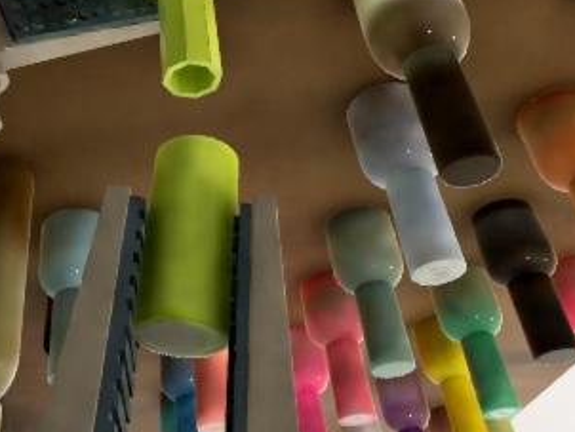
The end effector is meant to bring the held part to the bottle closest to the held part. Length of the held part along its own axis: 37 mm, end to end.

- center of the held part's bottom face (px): [197, 158]
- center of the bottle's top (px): [192, 79]
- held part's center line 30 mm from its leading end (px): [184, 301]
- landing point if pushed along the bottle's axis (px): [191, 89]
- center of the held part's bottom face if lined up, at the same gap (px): [198, 148]
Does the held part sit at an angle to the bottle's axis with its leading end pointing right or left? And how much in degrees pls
right, 8.6 degrees
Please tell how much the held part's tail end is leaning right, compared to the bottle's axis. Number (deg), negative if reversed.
-8.6
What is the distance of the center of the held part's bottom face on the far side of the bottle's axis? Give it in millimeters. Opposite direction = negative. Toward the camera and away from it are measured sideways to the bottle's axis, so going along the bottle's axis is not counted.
3.4
